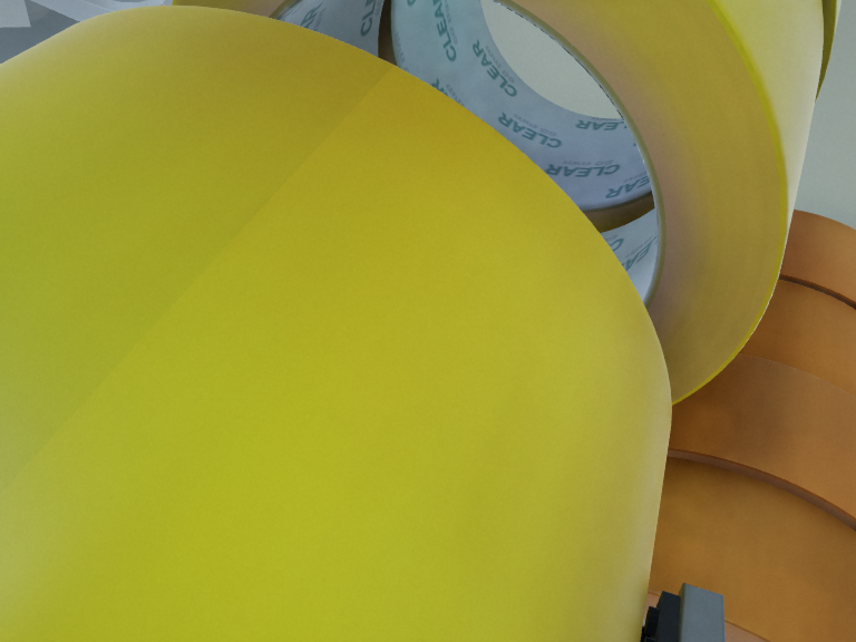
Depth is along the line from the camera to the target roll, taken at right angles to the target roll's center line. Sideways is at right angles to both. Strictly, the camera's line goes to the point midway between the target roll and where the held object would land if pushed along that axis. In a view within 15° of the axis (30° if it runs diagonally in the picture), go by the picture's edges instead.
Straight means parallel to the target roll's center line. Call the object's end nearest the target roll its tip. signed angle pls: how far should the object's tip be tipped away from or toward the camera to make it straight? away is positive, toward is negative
-3°

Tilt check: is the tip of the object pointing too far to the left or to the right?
left

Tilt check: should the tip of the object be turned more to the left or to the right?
right

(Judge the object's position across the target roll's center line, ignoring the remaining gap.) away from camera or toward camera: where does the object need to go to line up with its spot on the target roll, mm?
toward camera, 15.8 mm

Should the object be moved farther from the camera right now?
No
